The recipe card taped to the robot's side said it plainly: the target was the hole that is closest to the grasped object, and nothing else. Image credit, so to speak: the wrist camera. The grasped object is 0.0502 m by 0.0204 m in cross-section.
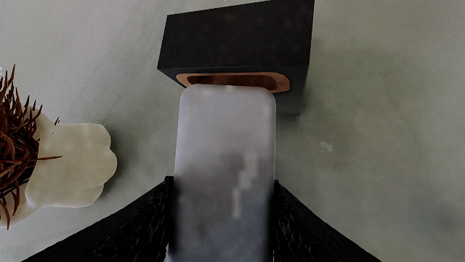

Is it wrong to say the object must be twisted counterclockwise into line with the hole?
No
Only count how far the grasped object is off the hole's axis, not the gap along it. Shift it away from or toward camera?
Away
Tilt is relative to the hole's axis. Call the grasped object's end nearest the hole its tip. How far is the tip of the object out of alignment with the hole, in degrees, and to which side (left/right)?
5 degrees, left
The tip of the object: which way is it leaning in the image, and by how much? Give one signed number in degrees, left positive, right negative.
5°
